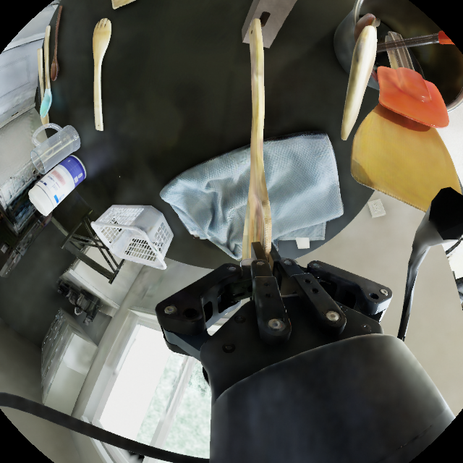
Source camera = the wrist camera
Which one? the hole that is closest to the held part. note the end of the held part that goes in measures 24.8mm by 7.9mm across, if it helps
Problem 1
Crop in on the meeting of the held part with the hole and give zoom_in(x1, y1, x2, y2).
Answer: zoom_in(200, 0, 300, 100)
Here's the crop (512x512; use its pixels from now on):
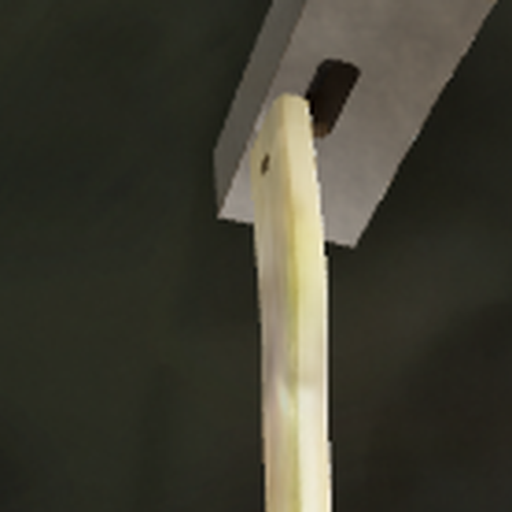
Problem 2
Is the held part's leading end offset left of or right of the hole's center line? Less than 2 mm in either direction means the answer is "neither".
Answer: left
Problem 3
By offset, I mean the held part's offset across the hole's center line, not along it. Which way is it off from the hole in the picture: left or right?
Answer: Left
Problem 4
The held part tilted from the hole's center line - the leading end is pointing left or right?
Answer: right
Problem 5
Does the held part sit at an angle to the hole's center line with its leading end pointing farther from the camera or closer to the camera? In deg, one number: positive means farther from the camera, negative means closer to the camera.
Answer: -9
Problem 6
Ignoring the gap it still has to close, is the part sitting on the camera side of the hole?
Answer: Yes
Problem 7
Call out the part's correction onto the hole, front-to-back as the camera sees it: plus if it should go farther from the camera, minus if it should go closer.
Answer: +6.9 mm
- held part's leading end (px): (278, 124)
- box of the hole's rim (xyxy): [288, 55, 363, 142]
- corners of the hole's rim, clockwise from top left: (322, 55), (363, 66), (326, 142), (288, 132)
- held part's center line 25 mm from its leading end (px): (281, 188)
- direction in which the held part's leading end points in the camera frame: [0.02, -0.99, -0.16]
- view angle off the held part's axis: 40°
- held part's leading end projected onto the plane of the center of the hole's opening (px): (272, 83)
